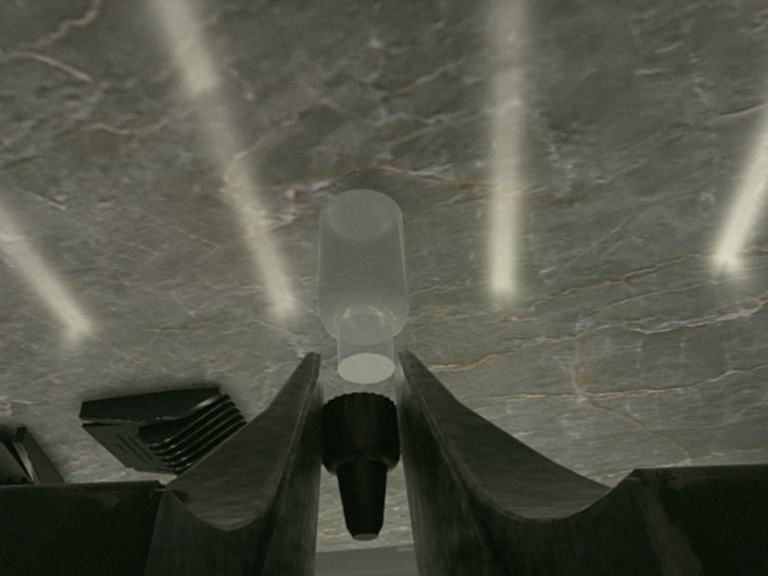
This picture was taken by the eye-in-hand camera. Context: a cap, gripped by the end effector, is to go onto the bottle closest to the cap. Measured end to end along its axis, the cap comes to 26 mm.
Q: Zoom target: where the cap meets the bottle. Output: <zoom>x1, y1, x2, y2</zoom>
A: <zoom>240, 276, 540, 576</zoom>
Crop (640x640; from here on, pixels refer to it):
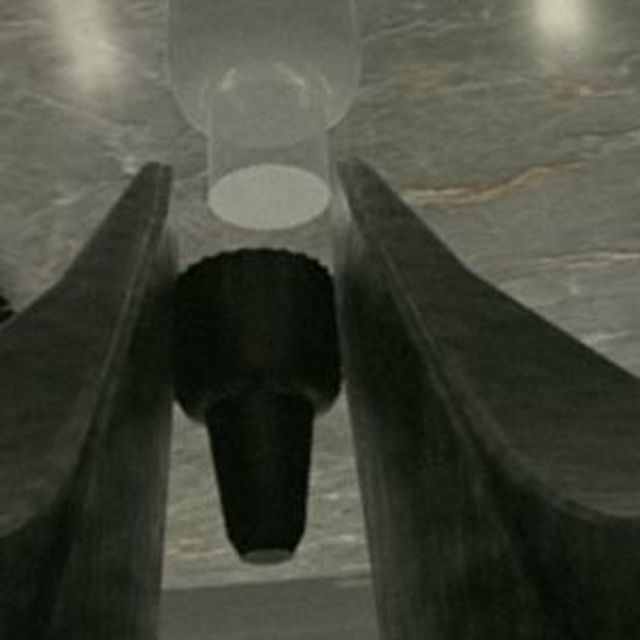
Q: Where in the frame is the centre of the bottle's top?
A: (269, 198)
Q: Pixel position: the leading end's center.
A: (253, 284)
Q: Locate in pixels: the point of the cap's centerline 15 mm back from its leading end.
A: (261, 438)
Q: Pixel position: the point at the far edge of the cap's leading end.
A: (254, 319)
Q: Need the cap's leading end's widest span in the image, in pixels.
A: 161
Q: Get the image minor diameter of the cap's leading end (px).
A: 73
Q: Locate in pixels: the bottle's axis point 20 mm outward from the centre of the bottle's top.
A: (276, 393)
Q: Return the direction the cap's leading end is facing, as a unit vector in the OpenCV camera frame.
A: [-0.07, -0.81, 0.59]
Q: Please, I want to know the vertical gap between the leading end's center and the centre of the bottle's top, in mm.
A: 7
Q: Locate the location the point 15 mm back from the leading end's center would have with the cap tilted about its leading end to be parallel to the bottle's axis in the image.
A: (257, 435)
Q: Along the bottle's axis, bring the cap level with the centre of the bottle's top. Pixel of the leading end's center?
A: (251, 217)
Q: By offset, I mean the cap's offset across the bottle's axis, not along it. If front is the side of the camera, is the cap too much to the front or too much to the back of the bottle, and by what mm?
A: Too much to the back, 3 mm.
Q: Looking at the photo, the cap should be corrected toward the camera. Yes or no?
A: Yes
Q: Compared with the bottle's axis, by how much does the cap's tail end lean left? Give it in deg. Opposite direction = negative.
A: -1
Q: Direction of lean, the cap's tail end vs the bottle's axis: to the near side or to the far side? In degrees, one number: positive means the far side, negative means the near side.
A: 2
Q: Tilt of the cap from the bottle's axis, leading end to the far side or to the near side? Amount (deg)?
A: 2 degrees to the near side
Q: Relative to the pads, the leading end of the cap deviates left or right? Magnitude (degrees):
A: 1 degree left
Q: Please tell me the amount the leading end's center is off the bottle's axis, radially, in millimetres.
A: 4
